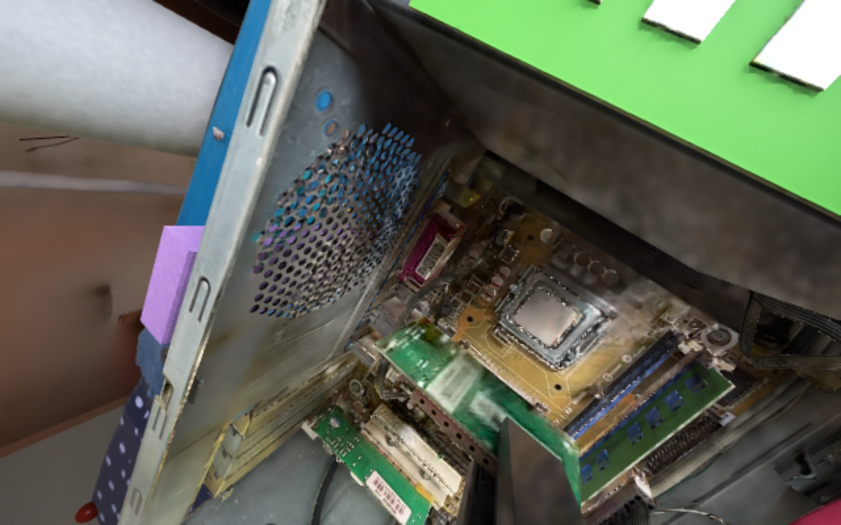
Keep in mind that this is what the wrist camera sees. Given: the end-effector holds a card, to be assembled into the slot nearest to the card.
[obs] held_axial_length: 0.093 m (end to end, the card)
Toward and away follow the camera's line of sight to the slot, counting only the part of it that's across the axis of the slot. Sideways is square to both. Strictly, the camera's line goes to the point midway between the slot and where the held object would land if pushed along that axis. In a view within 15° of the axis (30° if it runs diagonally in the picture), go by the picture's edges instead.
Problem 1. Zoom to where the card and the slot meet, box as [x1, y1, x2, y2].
[170, 85, 610, 525]
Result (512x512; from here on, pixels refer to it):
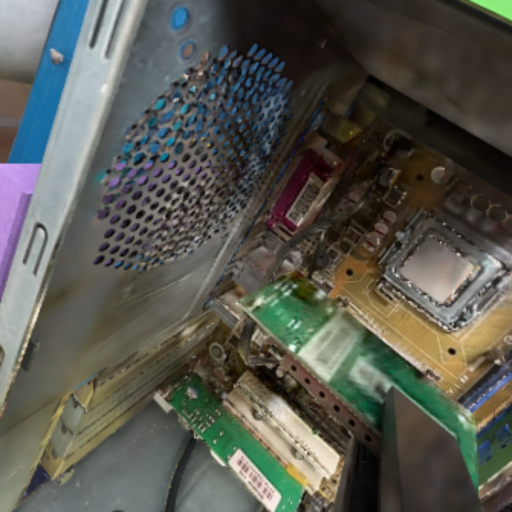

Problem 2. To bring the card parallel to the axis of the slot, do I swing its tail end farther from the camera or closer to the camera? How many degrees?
4° farther

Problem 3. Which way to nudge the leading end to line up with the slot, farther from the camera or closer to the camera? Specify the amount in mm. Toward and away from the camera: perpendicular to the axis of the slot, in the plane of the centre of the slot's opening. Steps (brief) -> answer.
Leading end at (265, 289), slot at (165, 211)
Gap along the axis ≈ 61.7 mm
Pushed straight in, it lands at (167, 206)
Its miss has a component of 2.0 px closer to the camera
Scale that way ≈ 1.1 px/mm
Offset = 2.0 / 1.1 = 1.8 mm
Answer: 1.8 mm farther

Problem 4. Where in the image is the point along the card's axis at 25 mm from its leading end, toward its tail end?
(310, 329)

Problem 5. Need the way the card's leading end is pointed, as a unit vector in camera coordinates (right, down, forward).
[-0.76, -0.56, 0.33]
